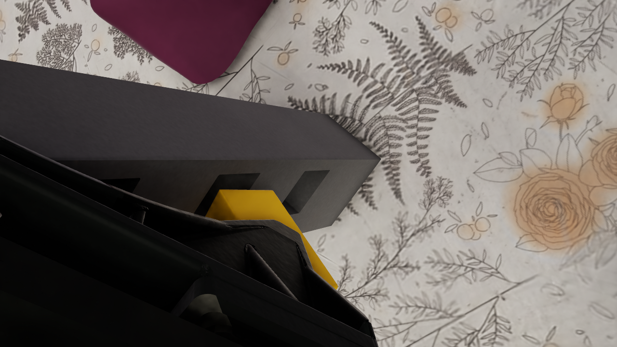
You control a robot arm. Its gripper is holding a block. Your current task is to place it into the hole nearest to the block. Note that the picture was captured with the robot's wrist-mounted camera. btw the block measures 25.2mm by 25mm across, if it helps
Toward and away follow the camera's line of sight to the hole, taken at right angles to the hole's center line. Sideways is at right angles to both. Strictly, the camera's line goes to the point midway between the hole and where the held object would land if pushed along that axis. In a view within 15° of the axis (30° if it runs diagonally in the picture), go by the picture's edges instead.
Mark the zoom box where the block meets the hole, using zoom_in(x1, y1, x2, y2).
zoom_in(120, 130, 290, 300)
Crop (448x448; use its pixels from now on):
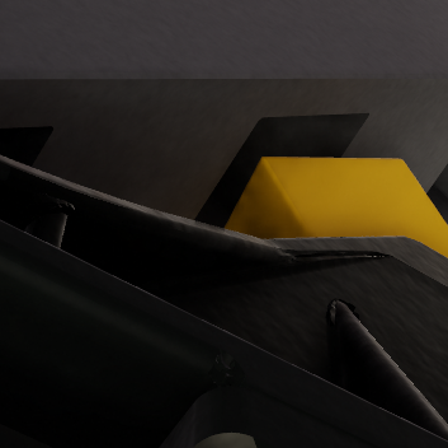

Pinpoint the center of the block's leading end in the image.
[298, 217]

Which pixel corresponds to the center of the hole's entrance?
[268, 192]

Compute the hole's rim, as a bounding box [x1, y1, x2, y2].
[156, 112, 370, 277]

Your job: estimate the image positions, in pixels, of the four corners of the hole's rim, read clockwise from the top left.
[260, 117], [370, 112], [274, 255], [156, 277]

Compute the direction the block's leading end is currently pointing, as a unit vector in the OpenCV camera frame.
[-0.50, -0.66, 0.57]

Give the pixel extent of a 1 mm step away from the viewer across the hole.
2.7

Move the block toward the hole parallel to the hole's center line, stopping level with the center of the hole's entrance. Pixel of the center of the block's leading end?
[270, 190]

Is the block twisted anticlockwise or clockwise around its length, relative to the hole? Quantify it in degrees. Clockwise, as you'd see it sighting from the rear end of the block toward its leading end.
anticlockwise, 11 deg

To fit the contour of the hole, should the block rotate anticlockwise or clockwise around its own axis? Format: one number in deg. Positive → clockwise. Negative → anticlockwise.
+11

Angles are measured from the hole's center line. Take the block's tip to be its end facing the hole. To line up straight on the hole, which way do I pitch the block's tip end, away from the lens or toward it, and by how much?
Toward the lens, 14°

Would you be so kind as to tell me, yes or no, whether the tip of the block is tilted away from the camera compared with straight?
Yes
